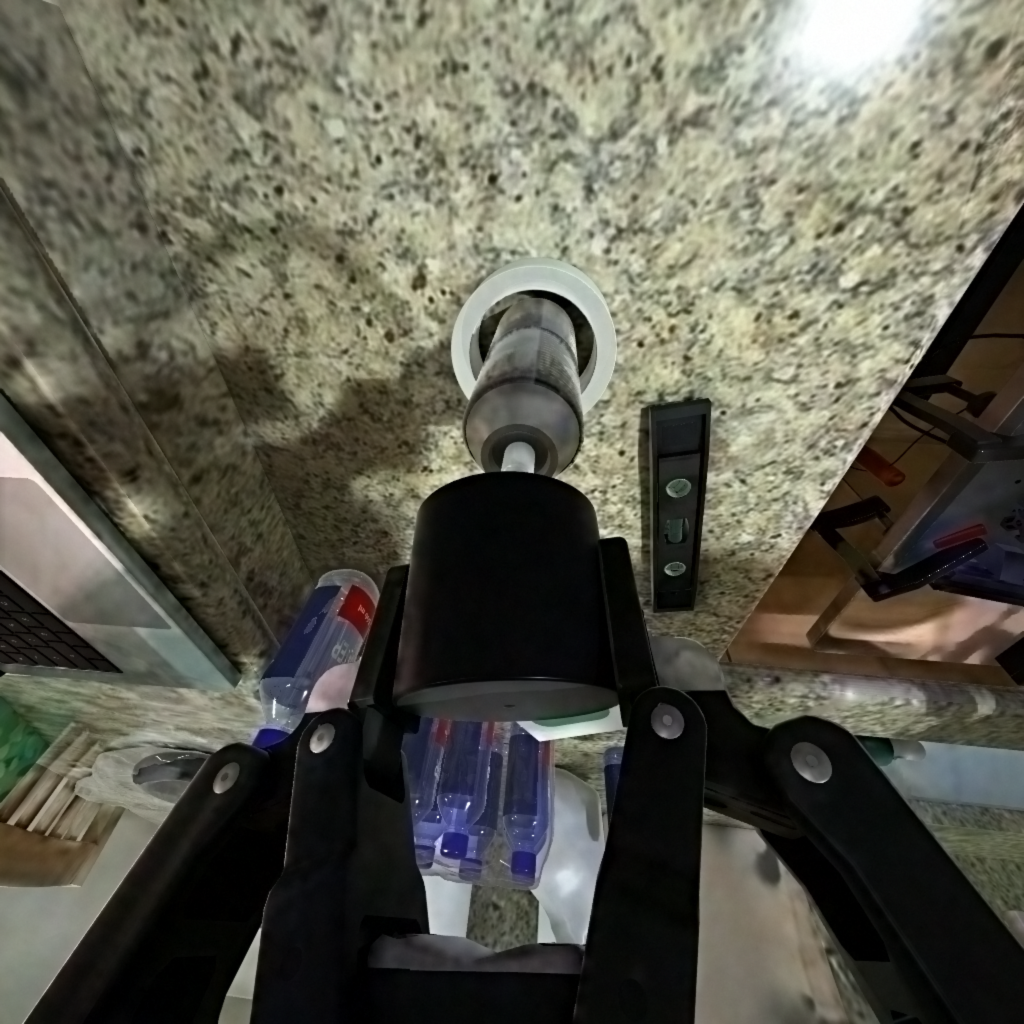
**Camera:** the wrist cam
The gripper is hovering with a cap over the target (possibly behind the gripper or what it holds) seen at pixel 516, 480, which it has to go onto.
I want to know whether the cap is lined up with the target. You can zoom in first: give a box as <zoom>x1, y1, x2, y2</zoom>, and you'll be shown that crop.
<zoom>380, 380, 660, 660</zoom>
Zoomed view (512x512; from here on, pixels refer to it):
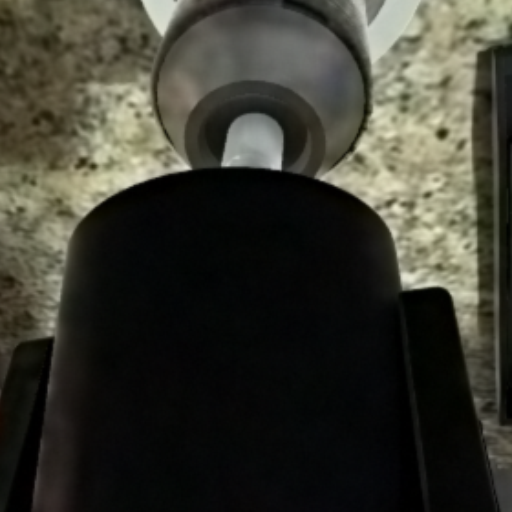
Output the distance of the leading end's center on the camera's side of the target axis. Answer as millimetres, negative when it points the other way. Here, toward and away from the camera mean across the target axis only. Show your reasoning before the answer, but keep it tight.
Leading end at (231, 270), target at (249, 183)
Gap along the axis ≈ 32.1 mm
Pushed straight on, it lands at (248, 158)
Its miss has a component of 24.4 px nearer to the camera
Scale that way ≈ 4.27 px/mm
Offset = 24.4 / 4.27 = 5.7 mm
Final answer: 5.7
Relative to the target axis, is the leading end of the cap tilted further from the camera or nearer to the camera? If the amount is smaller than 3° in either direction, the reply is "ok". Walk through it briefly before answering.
Leading end at (231, 270)
30 mm back along its center line: (235, 458)
If it were straight, that would be at (208, 428)
The difference has a component of 33.9 px further from the camera
At about 4.49 px/mm, that's 33.9 / 4.49 = 7.6 mm
Its tail end leans asin(7.6 / 30) = 15° that way, so its leading end points nearer to the camera
Final answer: Nearer
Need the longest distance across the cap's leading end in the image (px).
329 px
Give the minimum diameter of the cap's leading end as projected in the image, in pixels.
179 px
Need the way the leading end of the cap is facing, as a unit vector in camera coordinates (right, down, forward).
[-0.02, -0.82, 0.57]
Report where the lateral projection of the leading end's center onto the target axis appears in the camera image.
(233, 297)
